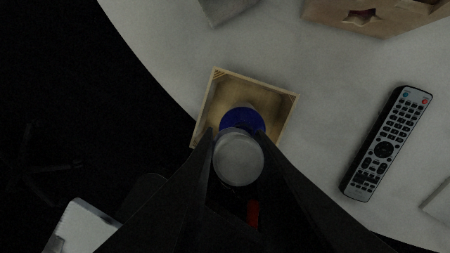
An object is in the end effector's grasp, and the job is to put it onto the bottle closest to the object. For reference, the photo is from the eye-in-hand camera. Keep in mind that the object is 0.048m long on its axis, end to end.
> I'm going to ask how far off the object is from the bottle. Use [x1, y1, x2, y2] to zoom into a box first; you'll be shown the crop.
[170, 100, 300, 230]
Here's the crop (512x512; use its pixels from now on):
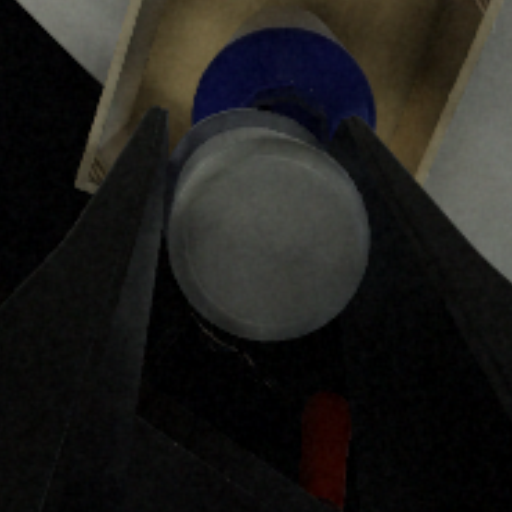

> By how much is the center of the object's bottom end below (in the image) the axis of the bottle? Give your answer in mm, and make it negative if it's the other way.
-0.9

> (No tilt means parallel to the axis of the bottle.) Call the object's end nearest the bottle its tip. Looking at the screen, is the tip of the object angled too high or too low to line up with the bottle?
Too low

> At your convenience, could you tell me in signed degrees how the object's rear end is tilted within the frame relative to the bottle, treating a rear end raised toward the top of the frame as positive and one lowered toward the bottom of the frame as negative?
+11°

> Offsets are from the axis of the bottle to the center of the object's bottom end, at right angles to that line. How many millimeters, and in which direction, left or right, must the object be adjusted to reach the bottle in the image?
7.1 mm, right

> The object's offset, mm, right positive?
-7.1 mm

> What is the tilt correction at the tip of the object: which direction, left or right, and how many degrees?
Right, 7°

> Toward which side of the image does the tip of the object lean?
Left

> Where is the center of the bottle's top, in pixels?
(282, 143)

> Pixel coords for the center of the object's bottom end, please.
(243, 188)

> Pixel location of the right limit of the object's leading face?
(322, 190)

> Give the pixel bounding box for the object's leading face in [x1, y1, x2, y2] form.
[163, 108, 321, 268]

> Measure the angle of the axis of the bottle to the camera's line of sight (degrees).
14

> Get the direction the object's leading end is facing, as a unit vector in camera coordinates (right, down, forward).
[-0.03, 0.01, 1.00]

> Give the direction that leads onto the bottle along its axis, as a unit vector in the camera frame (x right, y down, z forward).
[0.10, -0.19, 0.98]

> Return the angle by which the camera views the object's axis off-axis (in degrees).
8

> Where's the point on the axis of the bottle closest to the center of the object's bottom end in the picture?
(282, 195)

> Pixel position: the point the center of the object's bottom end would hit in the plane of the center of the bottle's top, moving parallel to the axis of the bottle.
(252, 138)
